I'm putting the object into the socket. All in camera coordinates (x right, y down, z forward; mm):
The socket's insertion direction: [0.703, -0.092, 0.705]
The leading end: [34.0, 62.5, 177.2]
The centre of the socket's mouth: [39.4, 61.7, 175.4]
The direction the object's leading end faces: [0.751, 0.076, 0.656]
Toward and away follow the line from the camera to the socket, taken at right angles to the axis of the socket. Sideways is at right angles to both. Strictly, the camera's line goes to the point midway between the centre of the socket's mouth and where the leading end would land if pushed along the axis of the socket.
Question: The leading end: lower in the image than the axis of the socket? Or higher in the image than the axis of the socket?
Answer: higher

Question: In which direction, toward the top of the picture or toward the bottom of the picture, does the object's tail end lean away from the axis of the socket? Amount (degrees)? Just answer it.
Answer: up, 10 degrees

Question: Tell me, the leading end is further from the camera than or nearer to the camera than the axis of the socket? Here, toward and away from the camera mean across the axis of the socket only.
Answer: further
